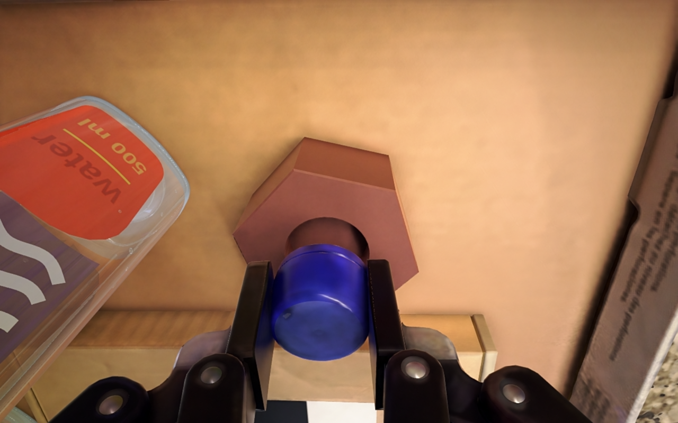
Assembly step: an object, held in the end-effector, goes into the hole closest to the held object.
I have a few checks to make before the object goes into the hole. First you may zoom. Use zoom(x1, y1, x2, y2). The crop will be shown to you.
zoom(200, 140, 420, 360)
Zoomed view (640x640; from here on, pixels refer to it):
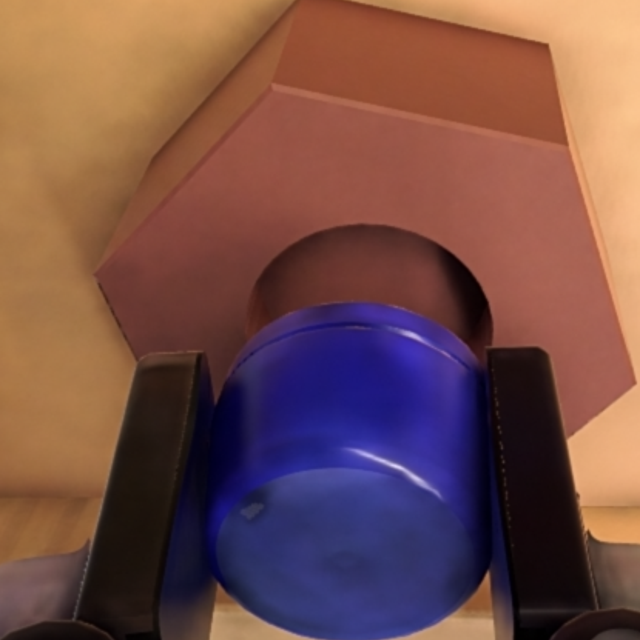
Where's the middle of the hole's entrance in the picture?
[368, 332]
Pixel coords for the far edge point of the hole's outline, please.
[357, 431]
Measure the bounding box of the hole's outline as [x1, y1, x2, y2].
[245, 223, 493, 432]
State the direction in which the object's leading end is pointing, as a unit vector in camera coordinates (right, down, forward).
[0.03, -0.56, 0.83]
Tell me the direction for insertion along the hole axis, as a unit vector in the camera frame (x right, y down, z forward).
[0.04, -0.46, 0.89]
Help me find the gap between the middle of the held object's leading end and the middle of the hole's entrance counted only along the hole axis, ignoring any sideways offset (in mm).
22.7 mm
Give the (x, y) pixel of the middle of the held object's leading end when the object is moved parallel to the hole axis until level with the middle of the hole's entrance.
[371, 294]
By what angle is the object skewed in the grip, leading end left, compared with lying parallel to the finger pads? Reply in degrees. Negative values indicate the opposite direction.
-3
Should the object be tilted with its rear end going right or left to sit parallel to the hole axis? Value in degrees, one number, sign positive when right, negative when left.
-1
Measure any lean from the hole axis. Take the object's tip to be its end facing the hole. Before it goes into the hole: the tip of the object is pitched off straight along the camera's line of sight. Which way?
Toward the lens
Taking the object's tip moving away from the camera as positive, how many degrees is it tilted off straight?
-6°
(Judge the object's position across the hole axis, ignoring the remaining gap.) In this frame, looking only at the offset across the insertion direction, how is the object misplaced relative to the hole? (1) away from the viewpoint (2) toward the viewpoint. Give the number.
2
